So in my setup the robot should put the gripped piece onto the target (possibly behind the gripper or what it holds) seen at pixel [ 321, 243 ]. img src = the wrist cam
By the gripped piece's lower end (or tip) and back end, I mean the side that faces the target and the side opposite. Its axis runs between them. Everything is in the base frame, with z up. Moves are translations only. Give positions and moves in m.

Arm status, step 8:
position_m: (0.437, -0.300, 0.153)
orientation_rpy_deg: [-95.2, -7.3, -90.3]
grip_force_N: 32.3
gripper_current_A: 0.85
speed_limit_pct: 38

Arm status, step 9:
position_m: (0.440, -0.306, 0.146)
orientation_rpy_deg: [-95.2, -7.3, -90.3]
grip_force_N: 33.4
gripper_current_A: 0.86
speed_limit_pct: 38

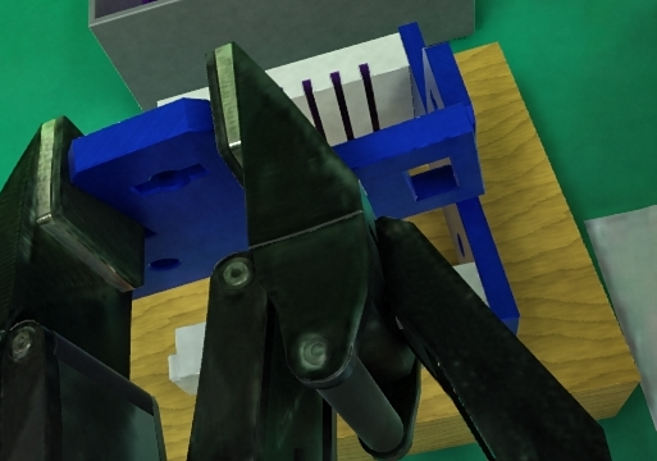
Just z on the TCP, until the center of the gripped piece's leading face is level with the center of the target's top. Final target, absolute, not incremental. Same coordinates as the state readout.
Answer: (0.440, -0.306, 0.089)
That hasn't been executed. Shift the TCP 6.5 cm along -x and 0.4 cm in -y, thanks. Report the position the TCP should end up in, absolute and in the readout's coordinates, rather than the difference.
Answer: (0.375, -0.310, 0.146)
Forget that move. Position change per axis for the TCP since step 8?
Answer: (0.003, -0.006, -0.007)
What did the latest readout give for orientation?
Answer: [-95.2, -7.3, -90.3]
